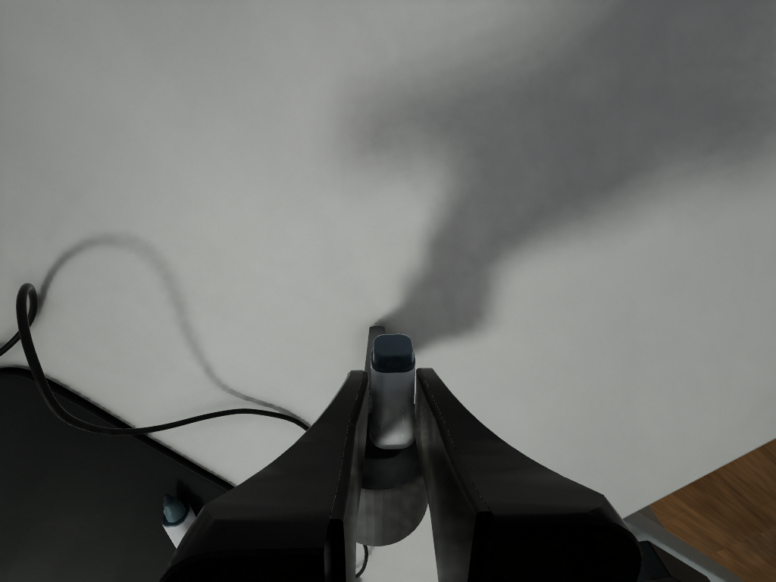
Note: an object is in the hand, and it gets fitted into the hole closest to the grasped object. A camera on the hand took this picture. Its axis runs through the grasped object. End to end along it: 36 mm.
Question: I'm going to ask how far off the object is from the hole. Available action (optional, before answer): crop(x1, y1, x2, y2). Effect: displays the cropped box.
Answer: crop(310, 290, 520, 500)
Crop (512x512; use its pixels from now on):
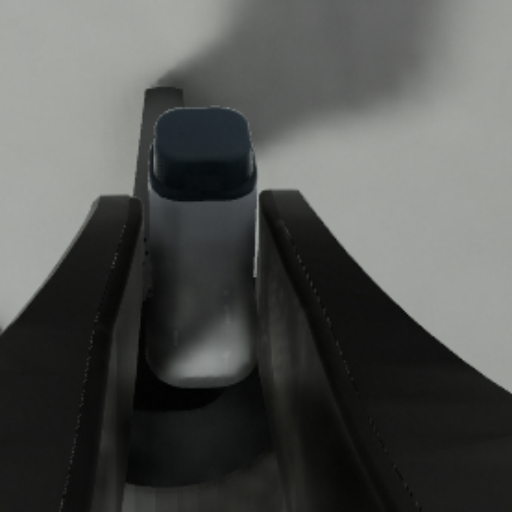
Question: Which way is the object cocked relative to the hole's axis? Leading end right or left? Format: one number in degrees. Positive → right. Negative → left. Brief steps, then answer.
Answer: Leading end at (201, 341)
30 mm back along its center line: (202, 170)
If it were straight, that would be at (207, 176)
The difference has a component of 4.5 px left
At about 8.02 px/mm, that's 4.5 / 8.02 = 0.6 mm
Its back end leans asin(0.6 / 30) = 1° that way, so its leading end points right
Answer: 1
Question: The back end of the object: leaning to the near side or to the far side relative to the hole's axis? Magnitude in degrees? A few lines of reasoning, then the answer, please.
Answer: If it were straight, the object would be seen about 39° from end-on
It's seen about 41° from end-on
Its back end leans 41 - 39 = 2° to the far side, so its leading end points to the near side
Answer: 2° to the far side
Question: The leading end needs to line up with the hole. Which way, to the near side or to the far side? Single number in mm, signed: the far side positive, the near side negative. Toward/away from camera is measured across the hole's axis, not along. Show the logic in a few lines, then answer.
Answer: Leading end at (201, 341), hole at (165, 351)
Gap along the axis ≈ 2.3 mm
Pushed straight in, it lands at (200, 351)
Its miss has a component of 0.6 px to the far side
Scale that way ≈ 5.95 px/mm
Offset = 0.6 / 5.95 = 0.1 mm
Answer: -0.1
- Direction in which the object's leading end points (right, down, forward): [0.00, 0.89, 0.45]
